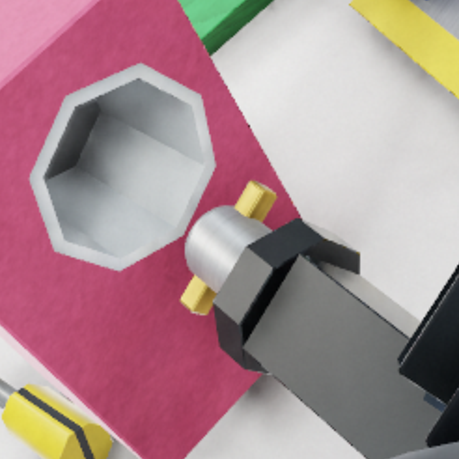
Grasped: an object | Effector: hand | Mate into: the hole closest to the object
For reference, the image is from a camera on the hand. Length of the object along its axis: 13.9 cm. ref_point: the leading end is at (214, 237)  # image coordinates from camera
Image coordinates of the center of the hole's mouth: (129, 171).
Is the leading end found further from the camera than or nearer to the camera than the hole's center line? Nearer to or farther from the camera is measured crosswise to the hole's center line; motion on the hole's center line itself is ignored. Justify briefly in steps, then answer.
Leading end at (214, 237), hole at (129, 171)
Gap along the axis ≈ 11.6 mm
Pushed straight in, it lands at (179, 216)
Its miss has a component of 65.7 px further from the camera
Scale that way ≈ 4.03 px/mm
Offset = 65.7 / 4.03 = 16.3 mm
Answer: further

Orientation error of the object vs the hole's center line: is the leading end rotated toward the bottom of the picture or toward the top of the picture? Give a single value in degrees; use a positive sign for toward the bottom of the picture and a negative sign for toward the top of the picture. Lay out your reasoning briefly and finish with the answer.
Leading end at (214, 237)
50 mm back along its center line: (388, 380)
If it were straight, that would be at (396, 345)
The difference has a component of 34.5 px toward the bottom of the picture
At about 5.88 px/mm, that's 34.5 / 5.88 = 5.9 mm
Its back end leans asin(5.9 / 50) = 7° that way, so its leading end points toward the top of the picture
Answer: -7

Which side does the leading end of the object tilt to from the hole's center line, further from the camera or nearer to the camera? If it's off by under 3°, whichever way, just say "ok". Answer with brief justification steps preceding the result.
If it were straight, the object would be seen about 44° from end-on
It's seen about 49° from end-on
Its back end leans 49 - 44 = 5° further from the camera, so its leading end points nearer to the camera
Answer: nearer
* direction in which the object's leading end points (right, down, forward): [-0.68, -0.54, 0.49]
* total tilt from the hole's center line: 8°
